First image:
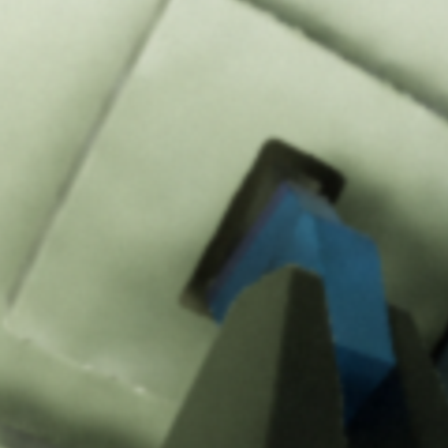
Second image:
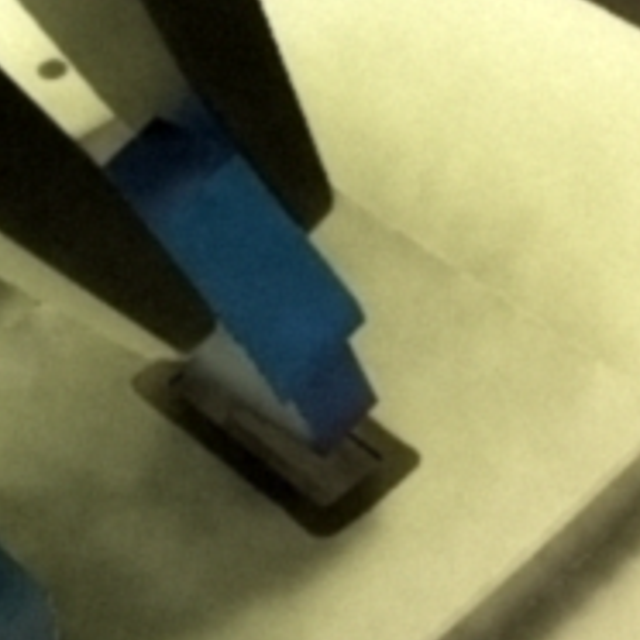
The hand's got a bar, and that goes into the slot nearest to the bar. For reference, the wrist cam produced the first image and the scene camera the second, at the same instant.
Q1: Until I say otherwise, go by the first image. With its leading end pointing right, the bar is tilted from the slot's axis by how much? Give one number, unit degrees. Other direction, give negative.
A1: -5
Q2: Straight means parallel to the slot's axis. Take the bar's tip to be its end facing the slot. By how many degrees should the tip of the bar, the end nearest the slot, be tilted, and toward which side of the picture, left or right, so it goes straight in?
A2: 5° to the right
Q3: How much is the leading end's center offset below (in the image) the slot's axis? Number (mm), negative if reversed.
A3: 0
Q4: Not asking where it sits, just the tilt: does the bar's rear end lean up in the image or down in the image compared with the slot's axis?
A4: Down
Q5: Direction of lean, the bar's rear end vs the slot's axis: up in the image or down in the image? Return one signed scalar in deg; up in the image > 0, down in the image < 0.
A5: -19
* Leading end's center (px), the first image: (264, 247)
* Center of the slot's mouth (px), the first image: (263, 239)
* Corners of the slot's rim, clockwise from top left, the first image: (275, 159), (325, 185), (252, 316), (202, 293)
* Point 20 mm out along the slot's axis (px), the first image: (301, 289)
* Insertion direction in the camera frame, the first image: [-0.29, -0.29, 0.91]
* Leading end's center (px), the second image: (276, 386)
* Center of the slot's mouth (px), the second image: (273, 420)
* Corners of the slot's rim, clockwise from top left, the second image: (164, 383), (228, 338), (387, 458), (323, 510)
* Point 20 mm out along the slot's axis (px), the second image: (271, 253)
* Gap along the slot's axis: 4 mm
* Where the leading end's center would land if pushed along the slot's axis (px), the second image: (276, 415)
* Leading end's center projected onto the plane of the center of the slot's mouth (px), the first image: (258, 239)
